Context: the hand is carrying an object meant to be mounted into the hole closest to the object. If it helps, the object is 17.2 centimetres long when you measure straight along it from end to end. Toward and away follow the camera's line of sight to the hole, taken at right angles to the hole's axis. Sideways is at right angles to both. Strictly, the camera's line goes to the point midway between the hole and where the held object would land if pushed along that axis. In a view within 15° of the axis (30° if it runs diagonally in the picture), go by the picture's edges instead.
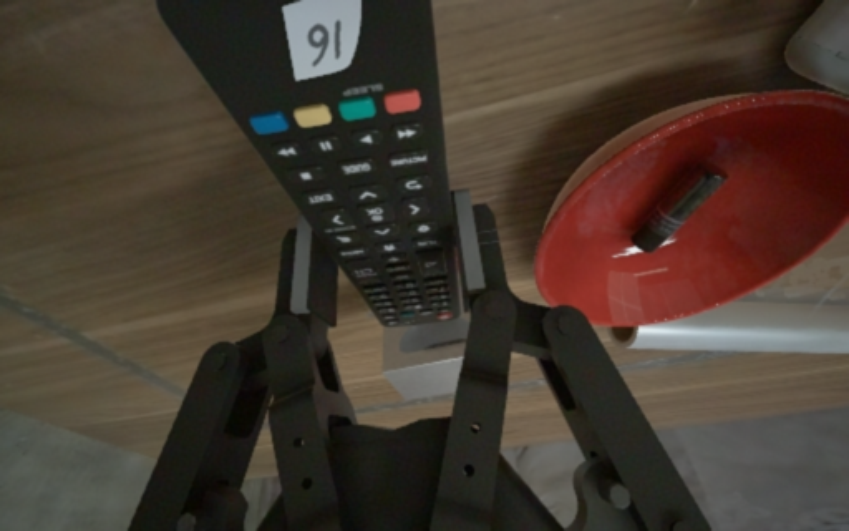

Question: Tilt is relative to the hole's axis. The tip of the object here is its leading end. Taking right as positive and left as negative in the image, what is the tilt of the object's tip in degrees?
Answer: -4°
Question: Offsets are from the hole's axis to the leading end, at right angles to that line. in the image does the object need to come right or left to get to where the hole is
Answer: right
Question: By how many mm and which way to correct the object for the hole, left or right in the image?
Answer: 1.9 mm right
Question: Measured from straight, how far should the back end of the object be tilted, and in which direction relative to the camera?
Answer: 15°, away from the camera
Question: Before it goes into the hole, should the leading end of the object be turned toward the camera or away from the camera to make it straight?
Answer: toward
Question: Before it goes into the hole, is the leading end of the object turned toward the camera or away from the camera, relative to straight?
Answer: away
